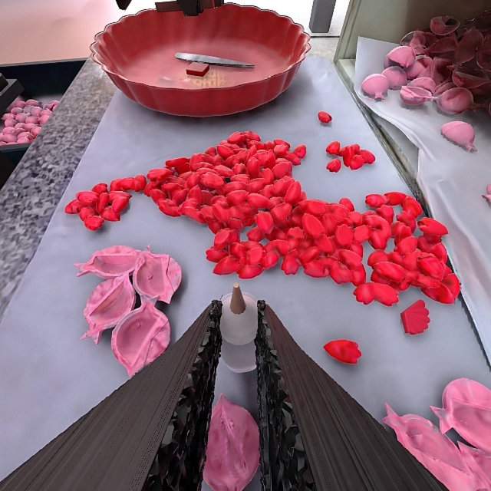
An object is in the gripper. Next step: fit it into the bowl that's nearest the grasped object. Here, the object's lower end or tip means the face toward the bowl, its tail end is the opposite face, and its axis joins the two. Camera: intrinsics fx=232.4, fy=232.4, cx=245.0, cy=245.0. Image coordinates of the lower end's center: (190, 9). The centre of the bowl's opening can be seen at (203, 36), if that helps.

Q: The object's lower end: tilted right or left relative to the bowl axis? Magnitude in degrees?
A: 4° right
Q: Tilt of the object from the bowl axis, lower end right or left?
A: right
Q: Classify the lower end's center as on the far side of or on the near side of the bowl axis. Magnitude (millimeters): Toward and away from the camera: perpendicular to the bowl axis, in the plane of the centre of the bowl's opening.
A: Unclear from this view: probably between 5.0 mm to the far side and 18.0 mm to the far side. I'd look again from closer, or from another side.
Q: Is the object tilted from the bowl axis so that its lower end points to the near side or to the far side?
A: near side
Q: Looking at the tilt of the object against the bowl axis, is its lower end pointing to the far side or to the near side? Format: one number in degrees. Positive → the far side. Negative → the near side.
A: -8
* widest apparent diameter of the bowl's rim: 213 px
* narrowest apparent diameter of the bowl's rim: 85 px
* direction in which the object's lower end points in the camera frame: [0.08, 0.61, 0.78]
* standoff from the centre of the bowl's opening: 21.6 mm
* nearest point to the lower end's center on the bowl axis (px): (200, 11)
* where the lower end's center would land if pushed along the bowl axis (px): (194, 34)
